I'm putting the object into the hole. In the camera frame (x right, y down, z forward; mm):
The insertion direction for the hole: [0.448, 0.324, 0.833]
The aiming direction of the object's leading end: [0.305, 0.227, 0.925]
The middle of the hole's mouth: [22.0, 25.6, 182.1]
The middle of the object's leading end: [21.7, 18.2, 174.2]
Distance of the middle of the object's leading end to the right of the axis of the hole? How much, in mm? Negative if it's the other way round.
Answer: 4.2
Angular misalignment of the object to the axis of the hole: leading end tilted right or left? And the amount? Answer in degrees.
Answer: left, 9°
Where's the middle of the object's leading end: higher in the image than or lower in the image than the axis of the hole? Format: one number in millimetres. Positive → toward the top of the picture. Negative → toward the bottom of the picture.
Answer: 4.0
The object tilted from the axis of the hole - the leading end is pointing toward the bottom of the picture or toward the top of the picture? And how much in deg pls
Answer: up, 7°
